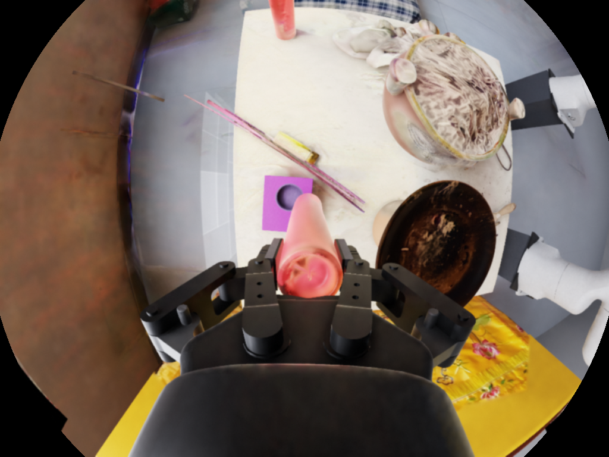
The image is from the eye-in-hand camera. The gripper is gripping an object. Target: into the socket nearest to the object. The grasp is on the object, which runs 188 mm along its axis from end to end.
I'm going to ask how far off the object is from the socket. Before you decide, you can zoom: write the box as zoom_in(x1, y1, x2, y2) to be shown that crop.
zoom_in(270, 170, 370, 270)
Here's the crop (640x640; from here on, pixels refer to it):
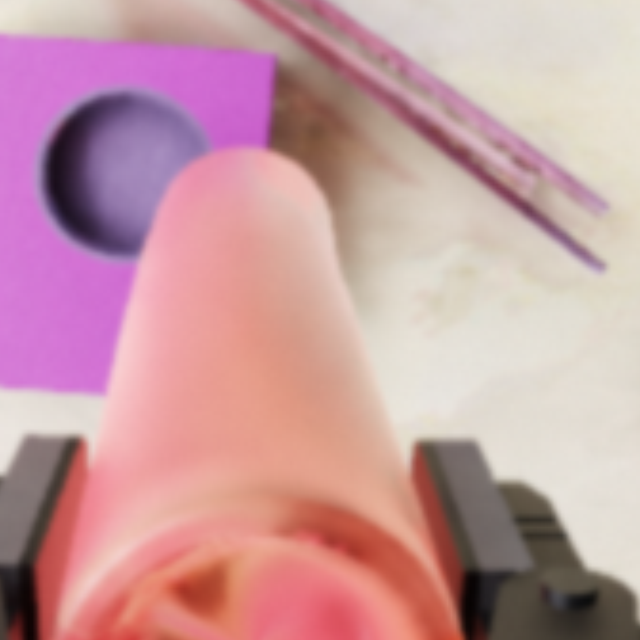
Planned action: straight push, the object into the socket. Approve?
Not yet. Tilt the object's back end 5 degrees toward the top of the picture, pivoting on its leading end. Shift the object 27 mm left and 10 mm toward the top of the picture. Then push it straight in.
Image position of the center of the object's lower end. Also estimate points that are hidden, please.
(243, 231)
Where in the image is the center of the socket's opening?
(124, 175)
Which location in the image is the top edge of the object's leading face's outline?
(244, 144)
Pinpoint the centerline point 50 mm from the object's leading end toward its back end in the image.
(247, 288)
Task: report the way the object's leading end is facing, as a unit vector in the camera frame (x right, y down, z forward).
[0.00, -0.30, 0.95]
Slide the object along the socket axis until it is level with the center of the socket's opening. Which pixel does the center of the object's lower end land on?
(242, 219)
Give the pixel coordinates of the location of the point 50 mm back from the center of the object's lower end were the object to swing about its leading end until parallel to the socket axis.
(249, 263)
